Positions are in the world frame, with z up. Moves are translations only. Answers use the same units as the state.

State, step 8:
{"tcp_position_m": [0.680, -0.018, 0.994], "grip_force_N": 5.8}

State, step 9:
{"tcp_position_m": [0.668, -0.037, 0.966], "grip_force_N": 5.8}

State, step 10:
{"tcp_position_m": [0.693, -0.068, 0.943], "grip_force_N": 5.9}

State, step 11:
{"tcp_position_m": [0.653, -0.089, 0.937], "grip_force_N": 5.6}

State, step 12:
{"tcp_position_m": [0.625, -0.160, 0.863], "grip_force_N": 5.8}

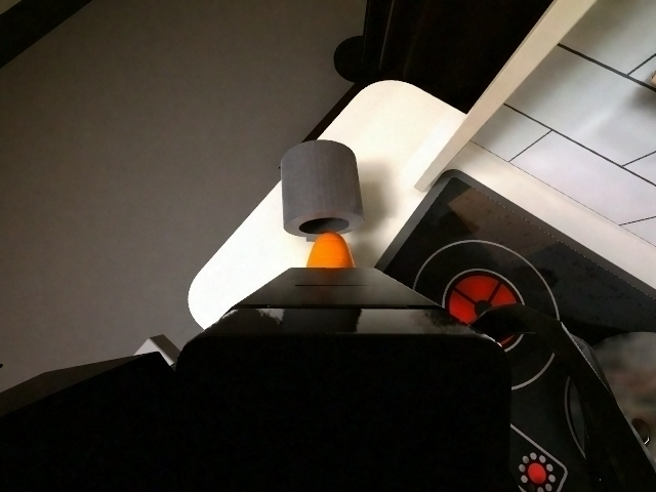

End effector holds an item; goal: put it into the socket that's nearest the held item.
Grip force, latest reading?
5.8 N
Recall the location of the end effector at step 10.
[0.693, -0.068, 0.943]
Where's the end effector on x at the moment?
0.625 m
